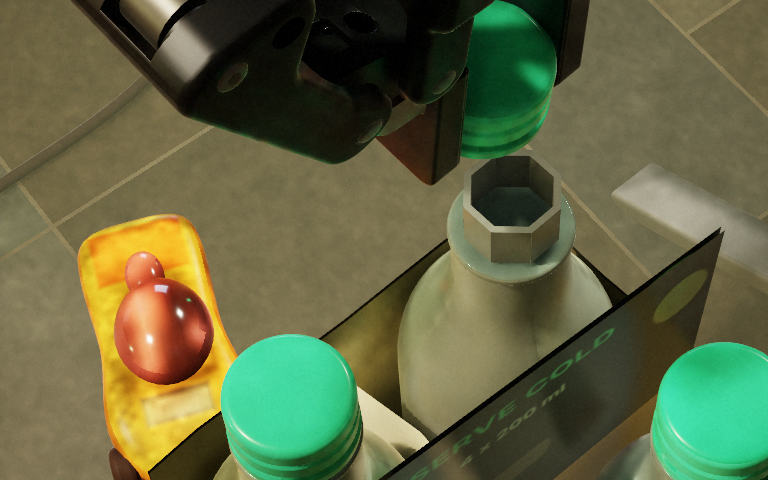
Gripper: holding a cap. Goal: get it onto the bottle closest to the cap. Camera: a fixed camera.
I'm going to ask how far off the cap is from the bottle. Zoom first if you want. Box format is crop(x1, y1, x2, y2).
crop(350, 0, 700, 350)
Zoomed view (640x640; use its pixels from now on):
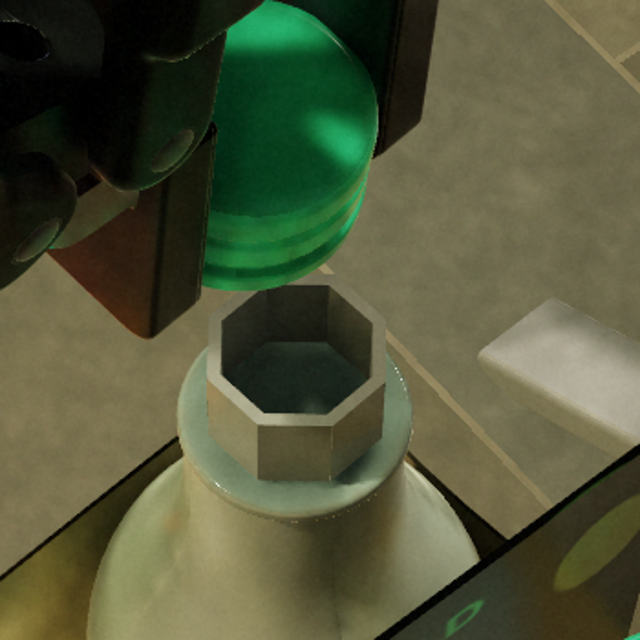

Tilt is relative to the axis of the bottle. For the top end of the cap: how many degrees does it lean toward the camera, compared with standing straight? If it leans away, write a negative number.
+5°

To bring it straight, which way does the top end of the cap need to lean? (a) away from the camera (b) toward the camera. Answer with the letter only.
a

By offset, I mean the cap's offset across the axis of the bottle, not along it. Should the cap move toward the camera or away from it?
toward

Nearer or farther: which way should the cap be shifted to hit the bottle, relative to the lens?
Nearer

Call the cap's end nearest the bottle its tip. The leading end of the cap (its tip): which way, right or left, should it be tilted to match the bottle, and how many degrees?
Right, 5°

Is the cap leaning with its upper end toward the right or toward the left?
Its upper end is leaning toward the right.

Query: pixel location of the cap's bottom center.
(236, 180)

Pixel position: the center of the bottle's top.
(297, 348)

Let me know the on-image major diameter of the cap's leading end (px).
254 px

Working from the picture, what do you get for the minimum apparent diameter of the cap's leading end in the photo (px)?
221 px

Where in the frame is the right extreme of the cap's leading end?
(362, 186)

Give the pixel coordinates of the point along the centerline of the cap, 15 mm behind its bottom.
(249, 106)

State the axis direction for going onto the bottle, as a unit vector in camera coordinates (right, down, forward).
[0.04, 0.50, 0.87]

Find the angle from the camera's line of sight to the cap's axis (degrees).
29 degrees

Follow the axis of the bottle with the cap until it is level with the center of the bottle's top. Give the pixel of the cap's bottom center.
(237, 325)

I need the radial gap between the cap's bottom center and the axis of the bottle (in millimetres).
7.0 mm
